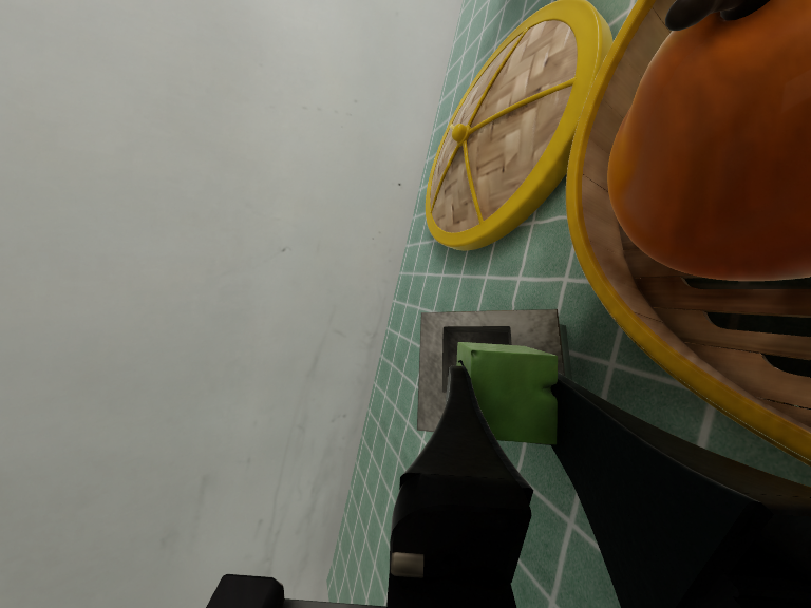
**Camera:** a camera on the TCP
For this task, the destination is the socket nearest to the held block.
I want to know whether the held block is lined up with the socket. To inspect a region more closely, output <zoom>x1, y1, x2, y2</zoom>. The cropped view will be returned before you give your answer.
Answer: <zoom>410, 290, 600, 480</zoom>
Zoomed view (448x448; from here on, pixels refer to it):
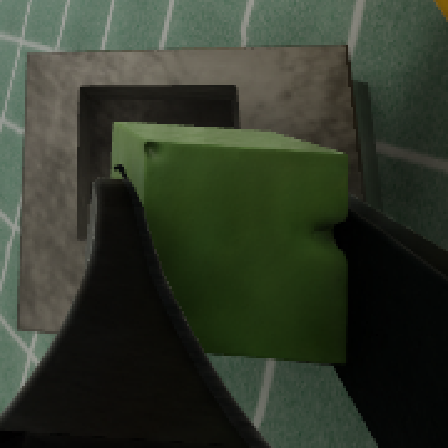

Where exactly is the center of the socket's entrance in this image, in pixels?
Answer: x=158, y=163

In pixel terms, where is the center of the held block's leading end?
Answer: x=188, y=206

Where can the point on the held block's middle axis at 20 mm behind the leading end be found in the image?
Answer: x=223, y=232

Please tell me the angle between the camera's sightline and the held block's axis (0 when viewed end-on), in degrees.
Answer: 21.3

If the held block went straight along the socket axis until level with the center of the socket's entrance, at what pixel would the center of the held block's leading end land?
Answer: x=188, y=207

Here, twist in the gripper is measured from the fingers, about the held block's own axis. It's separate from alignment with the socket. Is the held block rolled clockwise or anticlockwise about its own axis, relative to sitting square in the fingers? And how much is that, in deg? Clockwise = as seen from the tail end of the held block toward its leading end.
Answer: 0.6 degrees clockwise

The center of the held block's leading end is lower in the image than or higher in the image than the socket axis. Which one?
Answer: lower

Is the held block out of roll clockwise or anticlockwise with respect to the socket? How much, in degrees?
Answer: 2.6 degrees clockwise

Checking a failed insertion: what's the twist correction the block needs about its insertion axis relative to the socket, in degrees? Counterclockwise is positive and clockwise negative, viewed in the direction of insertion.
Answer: 2.6°

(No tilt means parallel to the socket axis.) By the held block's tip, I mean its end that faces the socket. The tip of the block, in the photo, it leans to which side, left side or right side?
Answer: left

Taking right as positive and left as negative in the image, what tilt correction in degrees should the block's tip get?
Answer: 16.2°

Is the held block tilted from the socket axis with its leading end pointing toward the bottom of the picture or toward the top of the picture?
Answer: up

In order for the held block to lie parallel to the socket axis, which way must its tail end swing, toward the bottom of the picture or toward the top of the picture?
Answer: up
